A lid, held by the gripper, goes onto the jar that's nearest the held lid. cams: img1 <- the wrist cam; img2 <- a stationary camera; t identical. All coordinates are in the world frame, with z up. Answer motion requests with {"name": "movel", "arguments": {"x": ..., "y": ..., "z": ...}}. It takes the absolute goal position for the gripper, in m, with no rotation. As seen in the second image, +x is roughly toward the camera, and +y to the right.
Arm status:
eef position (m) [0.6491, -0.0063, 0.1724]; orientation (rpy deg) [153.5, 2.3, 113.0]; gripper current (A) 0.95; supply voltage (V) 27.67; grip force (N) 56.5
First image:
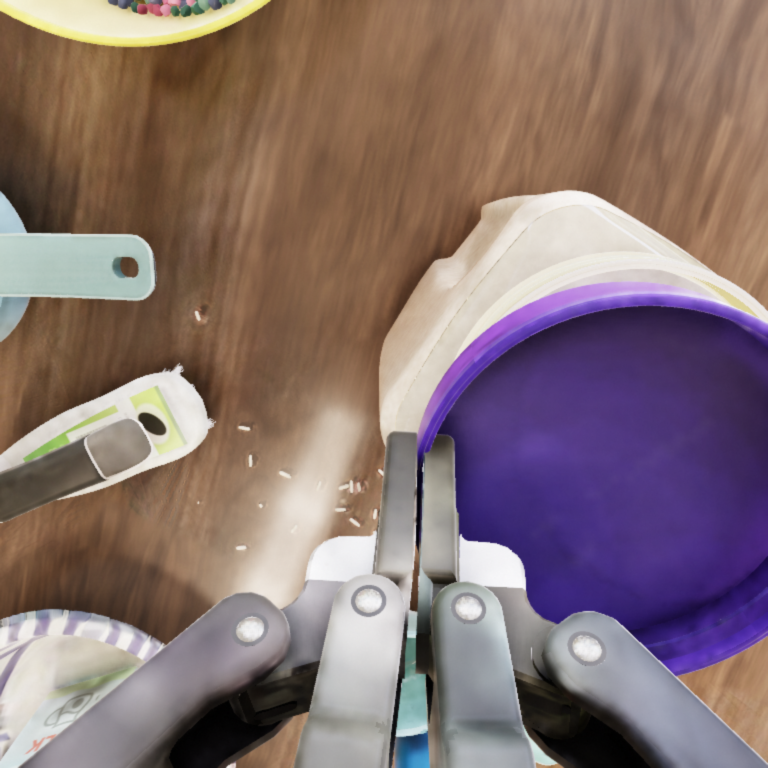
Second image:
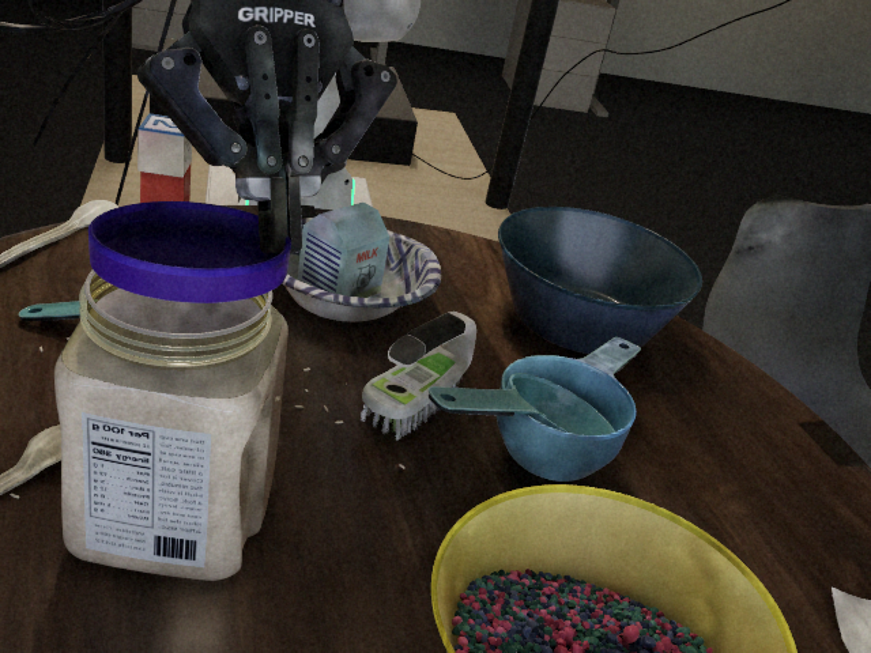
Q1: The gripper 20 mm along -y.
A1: {"name": "movel", "arguments": {"x": 0.6491, "y": -0.0263, "z": 0.1724}}
